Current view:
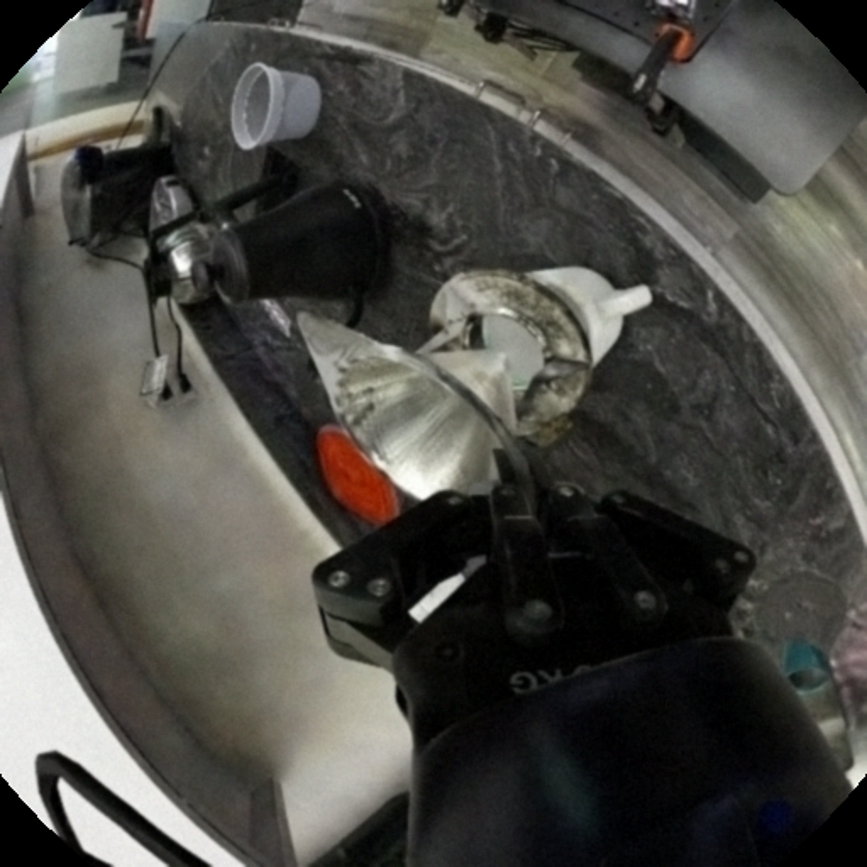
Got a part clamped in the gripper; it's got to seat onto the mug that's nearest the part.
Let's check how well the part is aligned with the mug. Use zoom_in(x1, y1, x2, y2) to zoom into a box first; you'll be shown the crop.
zoom_in(320, 230, 640, 550)
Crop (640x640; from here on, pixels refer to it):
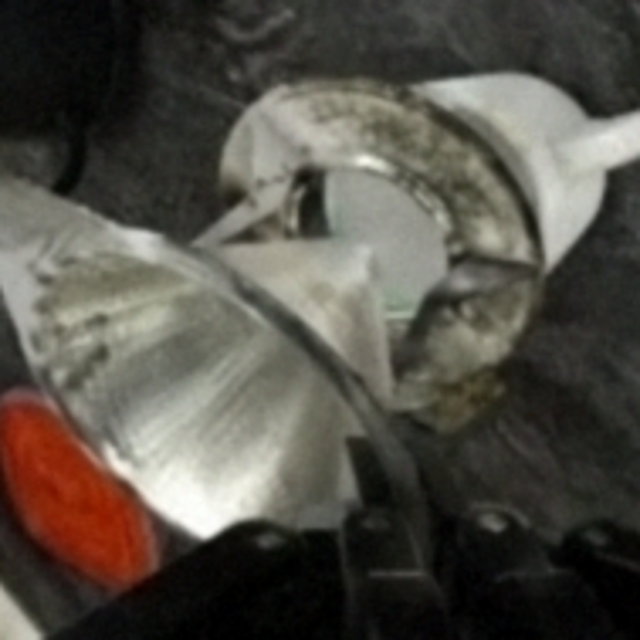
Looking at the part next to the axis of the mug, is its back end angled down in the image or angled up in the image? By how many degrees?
down, 13°
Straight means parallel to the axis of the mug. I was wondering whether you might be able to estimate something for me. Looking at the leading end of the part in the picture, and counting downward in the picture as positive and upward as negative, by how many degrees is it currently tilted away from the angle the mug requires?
-13°
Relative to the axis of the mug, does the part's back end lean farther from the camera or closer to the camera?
farther
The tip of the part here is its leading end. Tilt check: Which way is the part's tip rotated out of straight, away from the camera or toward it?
The tip is rotated 6° toward the camera.
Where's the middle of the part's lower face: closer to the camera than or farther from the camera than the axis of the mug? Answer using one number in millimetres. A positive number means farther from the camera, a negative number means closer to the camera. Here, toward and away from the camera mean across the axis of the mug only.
1.1
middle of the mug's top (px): (429, 213)
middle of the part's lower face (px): (372, 242)
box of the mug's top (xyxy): [322, 88, 550, 330]
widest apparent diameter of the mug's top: 253 px
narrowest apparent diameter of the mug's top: 215 px
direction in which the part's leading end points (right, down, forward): [0.56, -0.66, 0.51]
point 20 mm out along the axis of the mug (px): (400, 230)
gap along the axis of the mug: 34.3 mm
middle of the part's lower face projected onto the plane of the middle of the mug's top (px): (425, 211)
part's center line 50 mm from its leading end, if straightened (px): (264, 305)
